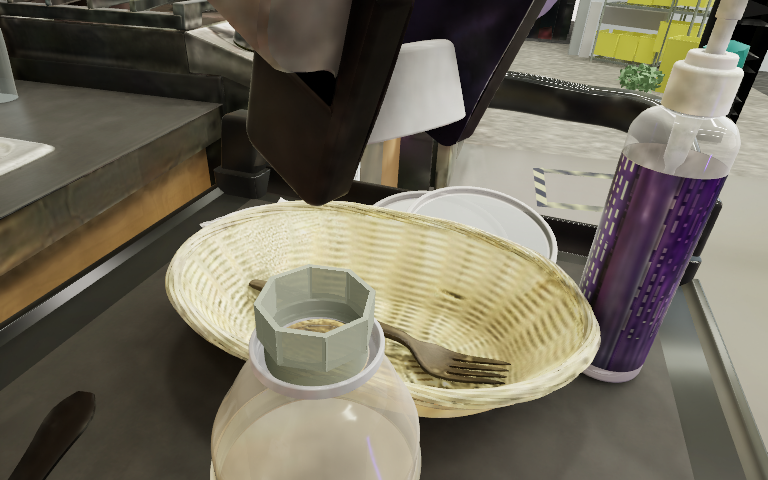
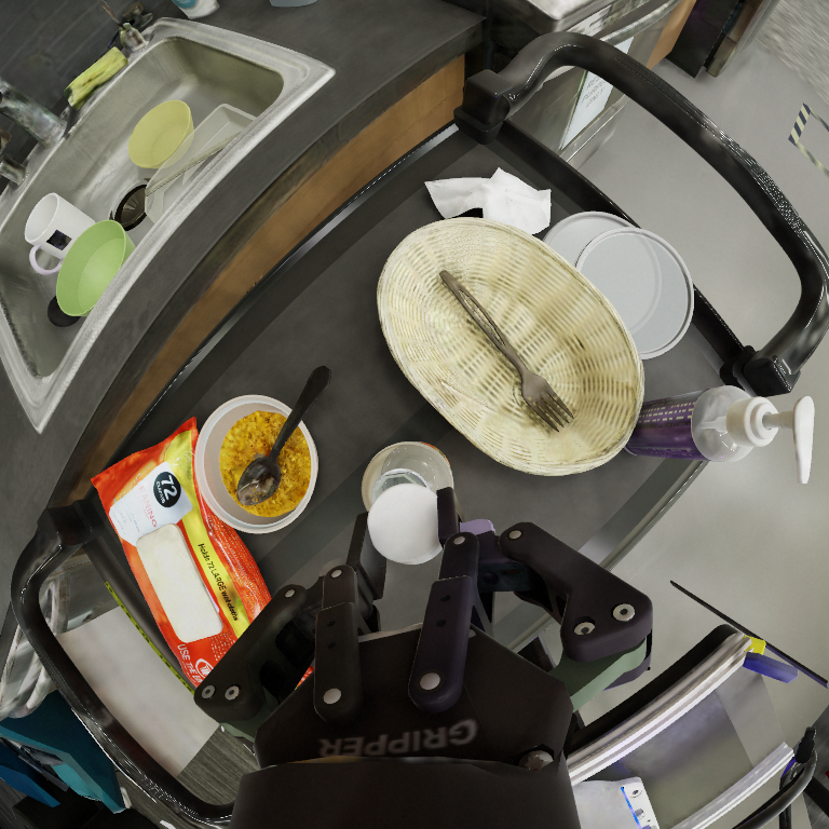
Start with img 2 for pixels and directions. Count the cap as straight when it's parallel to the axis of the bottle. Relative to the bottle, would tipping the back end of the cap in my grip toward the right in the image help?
Yes
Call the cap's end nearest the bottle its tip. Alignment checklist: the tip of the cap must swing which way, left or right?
left
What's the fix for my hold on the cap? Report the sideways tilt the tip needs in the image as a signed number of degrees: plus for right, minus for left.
-6°
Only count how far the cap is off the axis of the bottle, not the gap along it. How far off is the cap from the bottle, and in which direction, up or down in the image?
6.1 mm down
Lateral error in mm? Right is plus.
11.5 mm
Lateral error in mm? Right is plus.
11.5 mm
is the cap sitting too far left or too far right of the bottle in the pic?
too far right
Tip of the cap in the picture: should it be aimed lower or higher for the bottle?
higher
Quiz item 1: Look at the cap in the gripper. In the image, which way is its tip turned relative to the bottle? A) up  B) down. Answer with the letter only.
B
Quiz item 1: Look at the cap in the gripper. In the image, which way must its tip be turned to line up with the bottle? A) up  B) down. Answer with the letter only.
A
